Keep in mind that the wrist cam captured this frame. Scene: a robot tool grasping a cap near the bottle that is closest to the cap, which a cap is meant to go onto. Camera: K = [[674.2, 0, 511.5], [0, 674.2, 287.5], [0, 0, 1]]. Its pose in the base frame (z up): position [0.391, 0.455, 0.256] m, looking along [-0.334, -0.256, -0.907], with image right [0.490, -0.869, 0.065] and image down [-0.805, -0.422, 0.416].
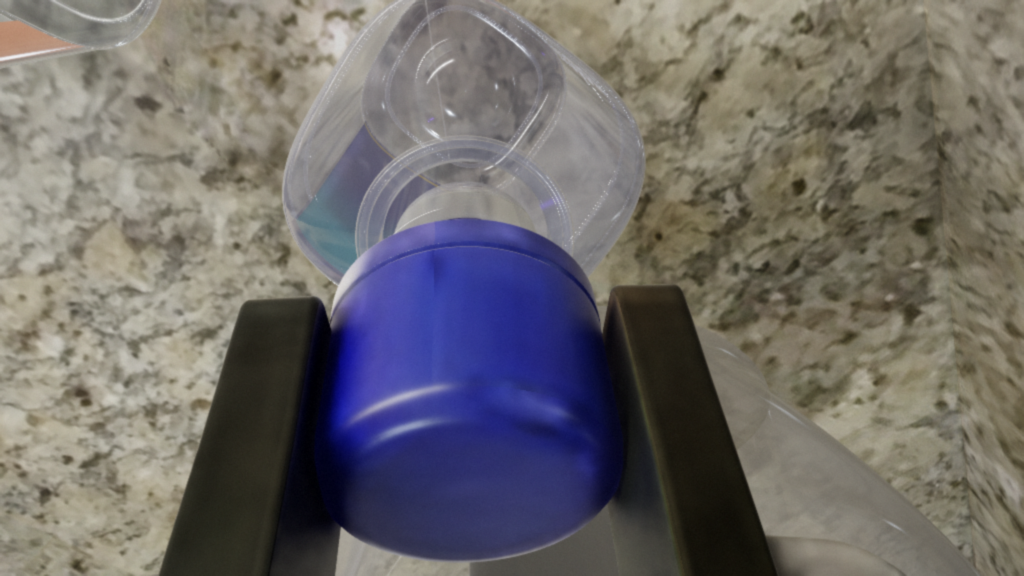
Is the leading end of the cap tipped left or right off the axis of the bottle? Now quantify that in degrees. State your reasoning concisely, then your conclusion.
Leading end at (466, 321)
20 mm back along its center line: (469, 469)
If it were straight, that would be at (466, 422)
The difference has a component of 2.3 px right
At about 10.67 px/mm, that's 2.3 / 10.67 = 0.2 mm
Its rear end leans asin(0.2 / 20) = 1° that way, so its leading end points left
=> 1 degree left

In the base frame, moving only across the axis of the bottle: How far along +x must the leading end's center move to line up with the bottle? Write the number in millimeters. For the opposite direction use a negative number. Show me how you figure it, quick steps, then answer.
Move right ≈ 0.1 mm, along [0.47, -0.88, 0.00]
Move to the far side ≈ -0.1 mm, along [-0.88, -0.47, 0.00]
x: 0.1 × 0.47 + -0.1 × -0.88 = 0.1 mm
=> 0.1

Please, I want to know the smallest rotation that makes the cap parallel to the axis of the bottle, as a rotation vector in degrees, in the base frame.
[-9, 16, 0]

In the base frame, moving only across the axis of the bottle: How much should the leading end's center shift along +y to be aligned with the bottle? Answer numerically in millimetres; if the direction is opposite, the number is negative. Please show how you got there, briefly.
Move right ≈ 0.1 mm, along [0.47, -0.88, 0.00]
Move to the far side ≈ -0.1 mm, along [-0.88, -0.47, 0.00]
y: 0.1 × -0.88 + -0.1 × -0.47 = 0.0 mm
=> 0.0

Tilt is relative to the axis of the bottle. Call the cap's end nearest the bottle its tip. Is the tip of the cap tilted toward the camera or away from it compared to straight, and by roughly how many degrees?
Toward the camera, 18°

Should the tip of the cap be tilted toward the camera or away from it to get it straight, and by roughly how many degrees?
Away from the camera, 18°

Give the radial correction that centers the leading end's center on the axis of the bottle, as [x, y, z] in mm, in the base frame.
[0.1, 0.0, 0.0]

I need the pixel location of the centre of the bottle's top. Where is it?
(466, 299)

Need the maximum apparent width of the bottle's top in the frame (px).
201

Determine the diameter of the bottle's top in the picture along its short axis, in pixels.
180

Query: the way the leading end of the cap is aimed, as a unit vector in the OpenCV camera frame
[-0.07, -0.68, 0.73]

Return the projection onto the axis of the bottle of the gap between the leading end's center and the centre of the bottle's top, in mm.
6.1

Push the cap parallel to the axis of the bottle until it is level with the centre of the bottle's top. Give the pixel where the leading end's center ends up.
(466, 299)

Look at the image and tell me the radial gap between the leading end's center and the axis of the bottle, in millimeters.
0.1
